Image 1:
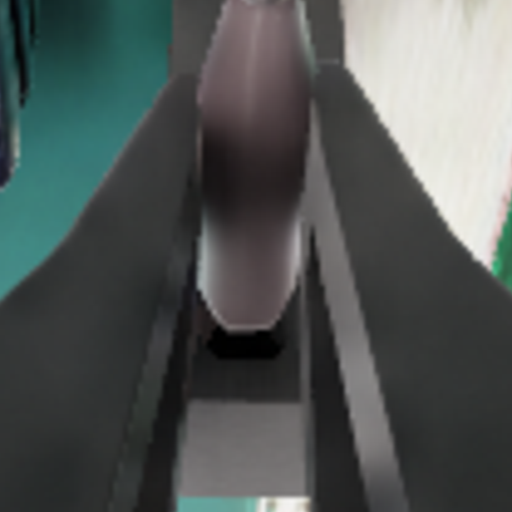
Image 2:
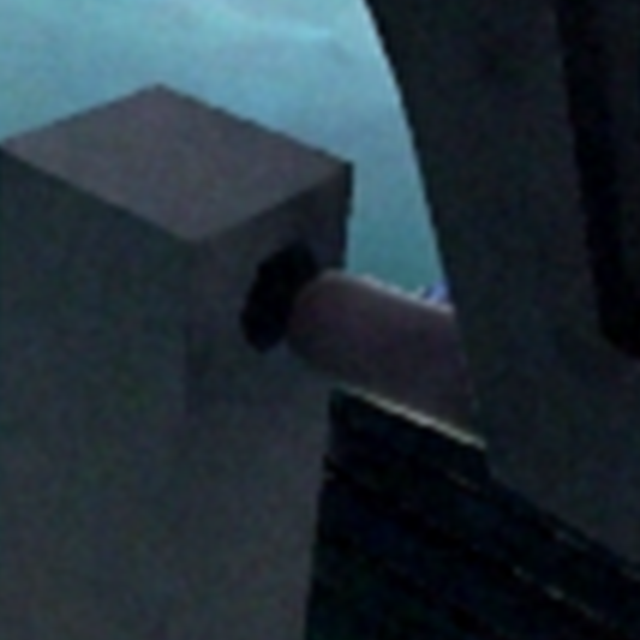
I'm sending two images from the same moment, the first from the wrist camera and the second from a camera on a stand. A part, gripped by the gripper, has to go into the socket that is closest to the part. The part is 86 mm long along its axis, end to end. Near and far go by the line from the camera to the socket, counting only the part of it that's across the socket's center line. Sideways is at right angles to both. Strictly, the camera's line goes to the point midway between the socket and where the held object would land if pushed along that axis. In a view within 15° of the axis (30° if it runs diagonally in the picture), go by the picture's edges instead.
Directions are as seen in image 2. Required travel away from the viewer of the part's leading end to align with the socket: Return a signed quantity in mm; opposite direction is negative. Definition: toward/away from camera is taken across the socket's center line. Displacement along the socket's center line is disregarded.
-0.2
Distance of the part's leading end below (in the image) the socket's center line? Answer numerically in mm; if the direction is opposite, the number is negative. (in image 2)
0.4
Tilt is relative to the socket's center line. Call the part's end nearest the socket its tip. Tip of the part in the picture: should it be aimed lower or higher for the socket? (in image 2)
higher
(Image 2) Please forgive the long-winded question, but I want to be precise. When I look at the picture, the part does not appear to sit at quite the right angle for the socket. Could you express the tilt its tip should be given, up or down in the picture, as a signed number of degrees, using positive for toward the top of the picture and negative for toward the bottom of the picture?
+4.8°
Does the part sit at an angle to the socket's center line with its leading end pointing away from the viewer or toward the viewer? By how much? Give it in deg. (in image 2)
away, 3.2 deg
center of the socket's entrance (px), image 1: (245, 320)
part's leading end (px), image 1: (246, 300)
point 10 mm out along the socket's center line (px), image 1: (248, 272)
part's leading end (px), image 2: (308, 315)
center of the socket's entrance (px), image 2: (279, 296)
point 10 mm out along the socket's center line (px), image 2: (365, 339)
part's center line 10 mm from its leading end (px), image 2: (396, 349)
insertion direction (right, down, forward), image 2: [-0.71, -0.31, 0.63]
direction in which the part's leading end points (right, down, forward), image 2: [-0.72, -0.21, 0.66]
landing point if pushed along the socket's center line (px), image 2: (279, 301)
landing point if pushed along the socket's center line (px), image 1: (245, 317)
